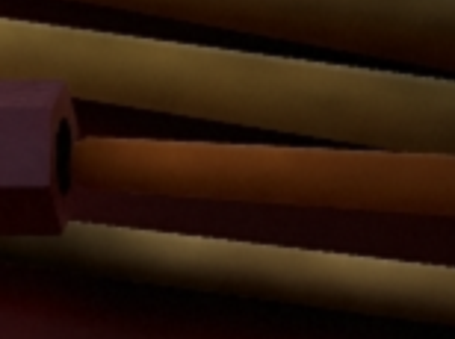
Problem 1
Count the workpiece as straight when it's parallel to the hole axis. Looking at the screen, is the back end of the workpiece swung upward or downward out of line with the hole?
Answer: downward
